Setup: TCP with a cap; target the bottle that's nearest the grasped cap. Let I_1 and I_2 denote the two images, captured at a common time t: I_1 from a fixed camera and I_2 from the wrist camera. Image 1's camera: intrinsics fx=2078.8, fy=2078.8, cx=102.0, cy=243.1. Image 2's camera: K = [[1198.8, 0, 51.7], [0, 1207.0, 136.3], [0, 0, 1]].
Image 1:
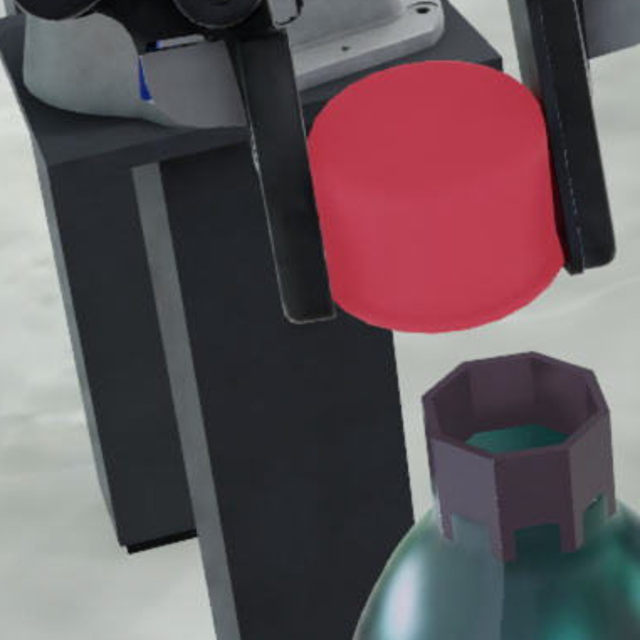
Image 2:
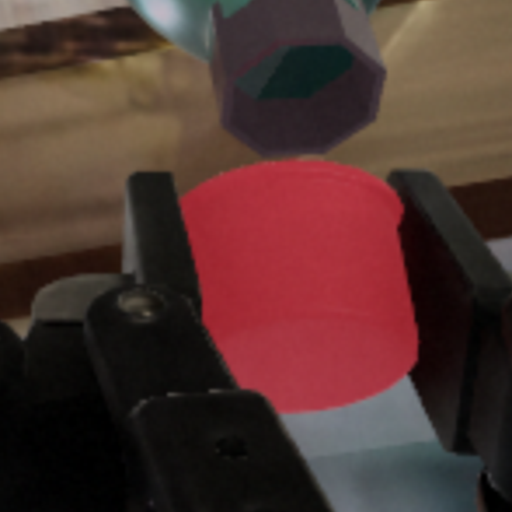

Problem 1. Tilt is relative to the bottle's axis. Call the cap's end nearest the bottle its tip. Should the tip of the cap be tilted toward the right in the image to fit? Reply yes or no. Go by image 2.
no

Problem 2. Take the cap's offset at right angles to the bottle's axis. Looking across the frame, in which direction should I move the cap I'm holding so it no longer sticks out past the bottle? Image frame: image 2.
To the right.

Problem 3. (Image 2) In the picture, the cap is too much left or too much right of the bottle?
Too much left

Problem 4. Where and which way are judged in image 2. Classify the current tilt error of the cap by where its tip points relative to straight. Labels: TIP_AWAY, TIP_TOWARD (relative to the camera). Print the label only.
TIP_TOWARD
